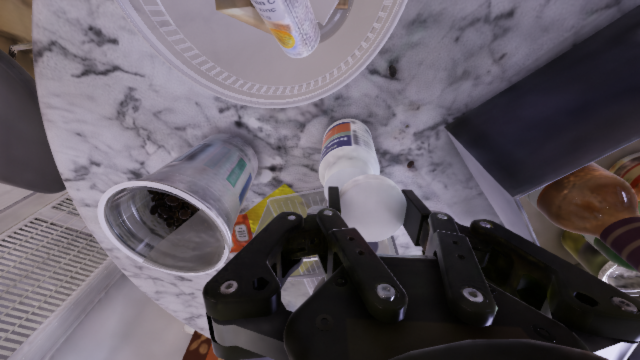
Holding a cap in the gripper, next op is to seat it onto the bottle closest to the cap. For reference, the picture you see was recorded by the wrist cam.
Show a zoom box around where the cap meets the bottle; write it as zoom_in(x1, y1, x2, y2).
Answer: zoom_in(250, 120, 430, 300)
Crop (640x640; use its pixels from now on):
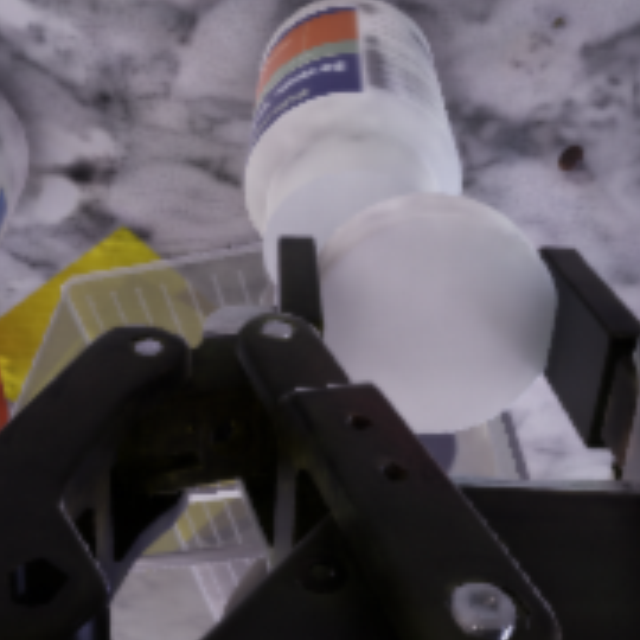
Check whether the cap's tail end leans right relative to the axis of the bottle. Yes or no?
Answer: Yes
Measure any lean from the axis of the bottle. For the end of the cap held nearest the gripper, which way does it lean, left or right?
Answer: right
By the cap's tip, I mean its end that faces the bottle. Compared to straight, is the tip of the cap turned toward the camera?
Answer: No
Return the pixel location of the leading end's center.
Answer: (422, 303)
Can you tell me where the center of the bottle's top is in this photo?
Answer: (355, 251)
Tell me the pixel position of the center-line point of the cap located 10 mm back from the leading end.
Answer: (431, 329)
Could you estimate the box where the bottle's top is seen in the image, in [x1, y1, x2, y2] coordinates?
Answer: [262, 171, 450, 322]
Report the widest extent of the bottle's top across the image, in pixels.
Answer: 188 px
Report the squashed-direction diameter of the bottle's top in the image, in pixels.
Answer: 151 px
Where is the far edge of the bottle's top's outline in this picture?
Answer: (364, 322)
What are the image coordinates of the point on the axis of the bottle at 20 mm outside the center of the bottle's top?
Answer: (358, 310)
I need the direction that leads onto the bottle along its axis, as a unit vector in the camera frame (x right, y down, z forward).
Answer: [0.07, -0.55, 0.83]
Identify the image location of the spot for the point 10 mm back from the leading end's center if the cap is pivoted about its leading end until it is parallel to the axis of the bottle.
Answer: (428, 338)
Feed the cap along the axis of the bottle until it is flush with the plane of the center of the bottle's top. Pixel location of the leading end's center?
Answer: (413, 242)
